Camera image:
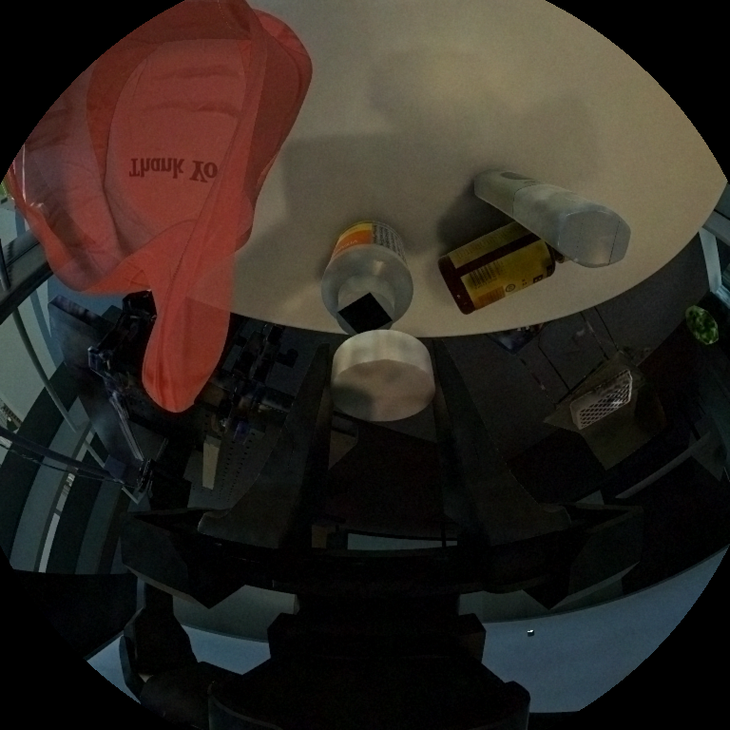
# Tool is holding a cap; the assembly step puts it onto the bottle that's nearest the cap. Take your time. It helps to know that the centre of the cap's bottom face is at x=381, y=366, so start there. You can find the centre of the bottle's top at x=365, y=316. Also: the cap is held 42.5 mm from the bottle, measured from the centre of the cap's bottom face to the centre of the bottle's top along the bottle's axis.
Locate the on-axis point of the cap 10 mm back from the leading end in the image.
x=382, y=386

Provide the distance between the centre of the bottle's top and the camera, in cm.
14.9 cm

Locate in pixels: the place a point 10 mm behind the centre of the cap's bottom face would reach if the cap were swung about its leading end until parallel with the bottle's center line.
x=382, y=384

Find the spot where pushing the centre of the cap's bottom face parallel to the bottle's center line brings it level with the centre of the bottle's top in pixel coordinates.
x=381, y=309

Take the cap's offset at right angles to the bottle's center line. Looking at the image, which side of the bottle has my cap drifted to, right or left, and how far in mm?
Right, 8.3 mm

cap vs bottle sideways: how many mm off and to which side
8.3 mm, right

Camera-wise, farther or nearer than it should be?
Nearer

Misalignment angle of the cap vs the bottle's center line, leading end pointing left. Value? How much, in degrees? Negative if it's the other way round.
1.3

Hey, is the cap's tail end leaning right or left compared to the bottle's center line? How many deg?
right, 1.3°

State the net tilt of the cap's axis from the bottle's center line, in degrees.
5.0°
